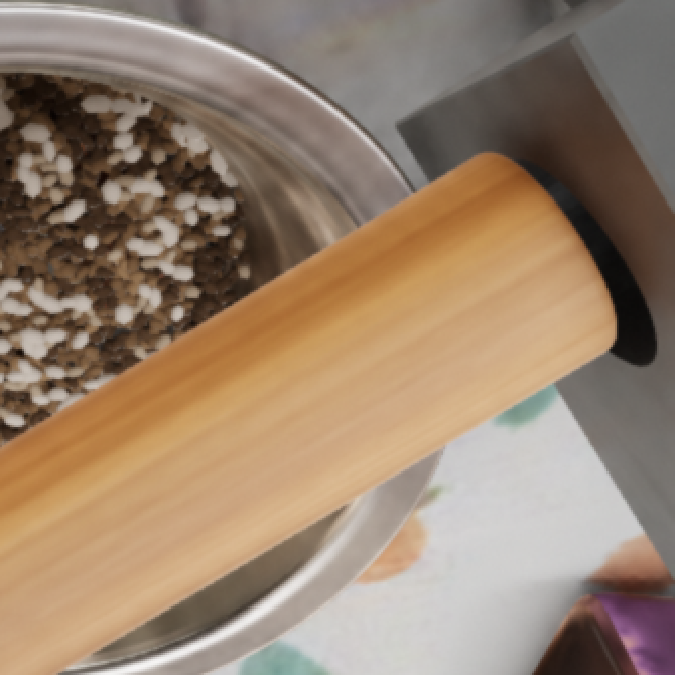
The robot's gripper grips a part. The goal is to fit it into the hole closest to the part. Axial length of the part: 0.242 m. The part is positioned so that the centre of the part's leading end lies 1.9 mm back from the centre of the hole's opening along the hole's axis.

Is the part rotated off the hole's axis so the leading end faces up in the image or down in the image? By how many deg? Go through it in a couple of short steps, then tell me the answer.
Leading end at (548, 247)
50 mm back along its center line: (173, 473)
If it were straight, that would be at (177, 480)
The difference has a component of 8.1 px up in the image
At about 8.56 px/mm, that's 8.1 / 8.56 = 0.9 mm
Its tail end leans asin(0.9 / 50) = 1° that way, so its leading end points down in the image
=> Down, 1°
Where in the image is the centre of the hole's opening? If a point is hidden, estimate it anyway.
(574, 262)
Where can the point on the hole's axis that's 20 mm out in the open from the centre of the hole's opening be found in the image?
(424, 356)
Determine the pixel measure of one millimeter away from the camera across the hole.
2.8
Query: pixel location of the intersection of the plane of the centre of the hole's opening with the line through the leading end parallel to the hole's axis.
(563, 238)
